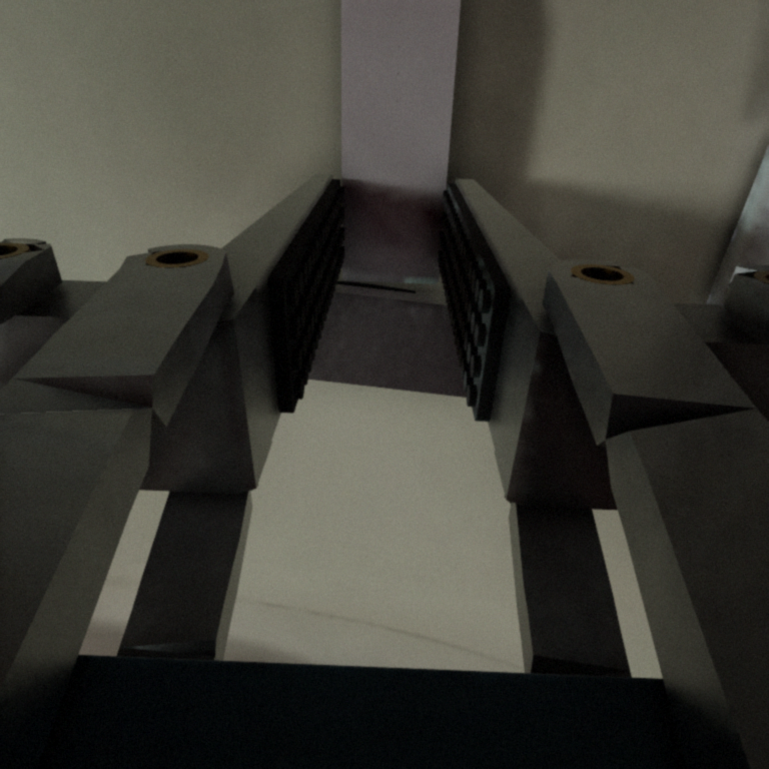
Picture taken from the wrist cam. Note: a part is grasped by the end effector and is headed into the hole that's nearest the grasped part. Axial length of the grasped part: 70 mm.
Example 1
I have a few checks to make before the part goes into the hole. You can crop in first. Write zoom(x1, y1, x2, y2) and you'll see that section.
zoom(170, 0, 620, 450)
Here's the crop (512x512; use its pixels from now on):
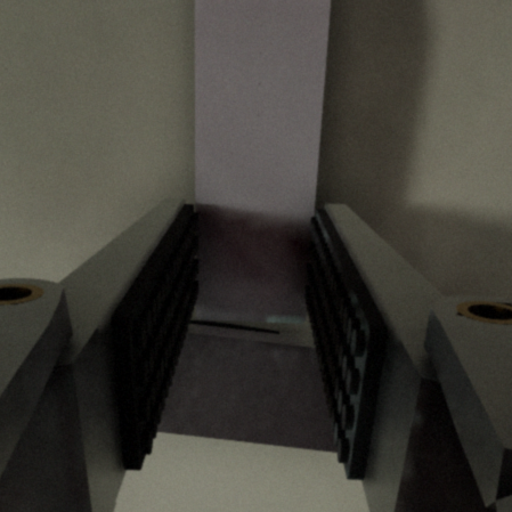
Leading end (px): [250, 320]
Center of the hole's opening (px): [222, 325]
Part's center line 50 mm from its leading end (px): [260, 69]
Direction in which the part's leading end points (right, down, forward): [-0.03, 0.91, 0.41]
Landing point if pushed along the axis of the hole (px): [250, 325]

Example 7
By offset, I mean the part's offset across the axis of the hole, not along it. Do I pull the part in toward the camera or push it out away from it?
Pull it in toward the camera, 3.1 mm.

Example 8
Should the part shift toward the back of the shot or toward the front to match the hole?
Toward the front

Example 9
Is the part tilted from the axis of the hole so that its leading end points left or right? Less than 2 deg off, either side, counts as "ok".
Right

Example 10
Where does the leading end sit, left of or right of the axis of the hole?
Right

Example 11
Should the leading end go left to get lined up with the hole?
Yes
